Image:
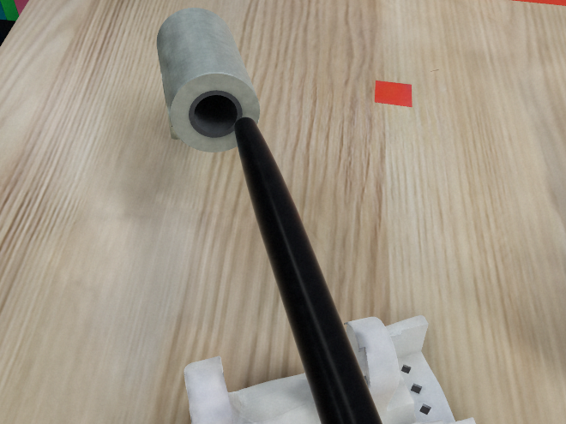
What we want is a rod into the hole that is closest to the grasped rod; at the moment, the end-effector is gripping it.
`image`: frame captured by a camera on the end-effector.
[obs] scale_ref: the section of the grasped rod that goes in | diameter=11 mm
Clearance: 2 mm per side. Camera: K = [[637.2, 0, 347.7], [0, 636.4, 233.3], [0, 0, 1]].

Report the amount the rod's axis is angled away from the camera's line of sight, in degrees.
32
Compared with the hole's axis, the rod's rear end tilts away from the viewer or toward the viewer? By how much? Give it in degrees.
1° away
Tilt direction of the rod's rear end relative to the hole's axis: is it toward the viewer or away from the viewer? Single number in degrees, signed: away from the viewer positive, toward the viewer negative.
+1
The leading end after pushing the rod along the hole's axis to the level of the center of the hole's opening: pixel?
(236, 102)
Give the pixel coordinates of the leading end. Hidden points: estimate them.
(244, 123)
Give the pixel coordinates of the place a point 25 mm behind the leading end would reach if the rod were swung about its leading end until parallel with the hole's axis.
(258, 164)
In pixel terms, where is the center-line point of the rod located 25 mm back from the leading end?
(258, 165)
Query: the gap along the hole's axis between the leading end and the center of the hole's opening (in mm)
15.0
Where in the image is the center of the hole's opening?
(215, 114)
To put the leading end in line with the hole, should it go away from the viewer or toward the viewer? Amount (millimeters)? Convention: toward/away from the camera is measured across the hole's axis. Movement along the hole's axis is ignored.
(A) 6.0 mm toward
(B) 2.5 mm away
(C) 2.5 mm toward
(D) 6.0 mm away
B
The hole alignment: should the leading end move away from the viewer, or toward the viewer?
Away
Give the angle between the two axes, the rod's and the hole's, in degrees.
1
